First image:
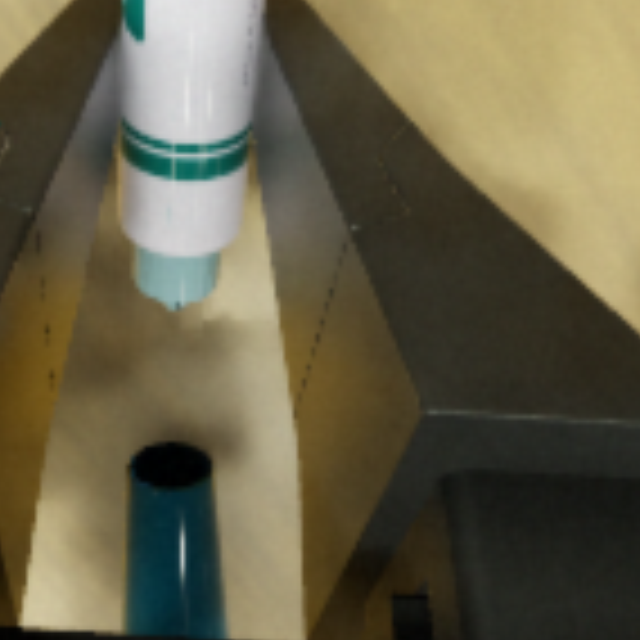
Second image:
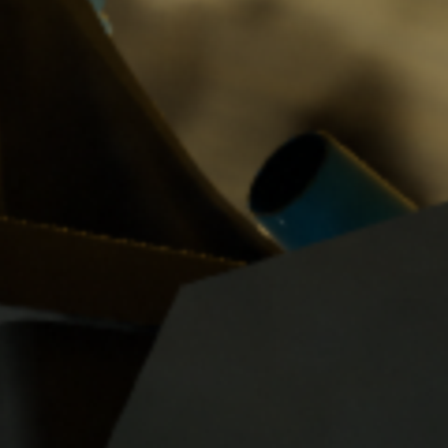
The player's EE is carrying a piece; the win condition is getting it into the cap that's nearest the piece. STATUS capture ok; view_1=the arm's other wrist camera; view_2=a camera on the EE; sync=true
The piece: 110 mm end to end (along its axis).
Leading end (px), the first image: (174, 307)
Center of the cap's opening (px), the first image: (170, 465)
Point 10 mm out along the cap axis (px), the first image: (168, 408)
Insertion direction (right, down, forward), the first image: [0.04, 0.96, 0.28]
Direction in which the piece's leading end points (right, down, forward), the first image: [-0.03, 0.86, 0.52]
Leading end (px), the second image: (107, 36)
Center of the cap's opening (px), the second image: (287, 172)
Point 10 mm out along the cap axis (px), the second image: (230, 118)
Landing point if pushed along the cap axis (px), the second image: (286, 206)
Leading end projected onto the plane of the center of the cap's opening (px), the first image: (180, 489)

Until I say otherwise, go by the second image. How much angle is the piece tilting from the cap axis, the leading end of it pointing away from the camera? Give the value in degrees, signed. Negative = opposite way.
14

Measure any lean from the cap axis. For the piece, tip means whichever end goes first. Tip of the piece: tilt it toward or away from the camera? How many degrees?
Toward, 14°

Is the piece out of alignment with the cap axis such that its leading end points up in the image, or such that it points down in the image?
Up

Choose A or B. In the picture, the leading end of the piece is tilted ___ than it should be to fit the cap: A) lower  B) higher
B

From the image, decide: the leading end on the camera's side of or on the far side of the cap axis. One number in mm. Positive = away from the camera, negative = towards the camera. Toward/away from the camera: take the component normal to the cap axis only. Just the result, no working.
-5.7

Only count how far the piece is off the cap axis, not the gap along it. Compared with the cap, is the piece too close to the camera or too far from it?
Too close

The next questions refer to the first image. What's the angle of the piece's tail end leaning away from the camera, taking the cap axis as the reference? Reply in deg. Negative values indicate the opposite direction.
-15

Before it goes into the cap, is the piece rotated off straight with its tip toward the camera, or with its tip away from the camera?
It's rotated with its tip away from the camera.
